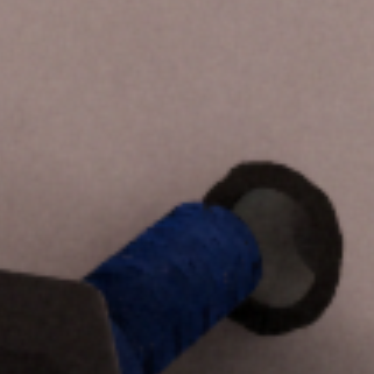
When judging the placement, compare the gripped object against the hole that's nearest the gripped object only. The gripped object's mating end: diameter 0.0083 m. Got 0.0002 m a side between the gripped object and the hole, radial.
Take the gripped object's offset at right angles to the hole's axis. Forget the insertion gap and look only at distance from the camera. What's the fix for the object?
Move it toward the camera.

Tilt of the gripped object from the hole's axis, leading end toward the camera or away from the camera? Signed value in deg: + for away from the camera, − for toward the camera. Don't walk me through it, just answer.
1

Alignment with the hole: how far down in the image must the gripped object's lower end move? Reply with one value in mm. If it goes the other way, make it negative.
1

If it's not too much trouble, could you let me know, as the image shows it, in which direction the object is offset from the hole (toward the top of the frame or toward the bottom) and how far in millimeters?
Toward the top of the frame, 1 mm

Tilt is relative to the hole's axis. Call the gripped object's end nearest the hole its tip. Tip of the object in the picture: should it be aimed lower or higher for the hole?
lower
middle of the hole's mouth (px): (267, 248)
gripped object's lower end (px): (211, 252)
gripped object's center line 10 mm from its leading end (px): (141, 309)
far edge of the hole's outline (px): (219, 261)
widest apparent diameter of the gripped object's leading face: 115 px
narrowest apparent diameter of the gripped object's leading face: 90 px
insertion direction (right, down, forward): [0.56, -0.08, 0.82]
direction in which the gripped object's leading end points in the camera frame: [0.47, -0.31, 0.83]
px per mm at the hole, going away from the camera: 11.3
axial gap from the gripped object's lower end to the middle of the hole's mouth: 2 mm
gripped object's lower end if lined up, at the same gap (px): (249, 253)
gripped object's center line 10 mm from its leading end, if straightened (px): (127, 275)
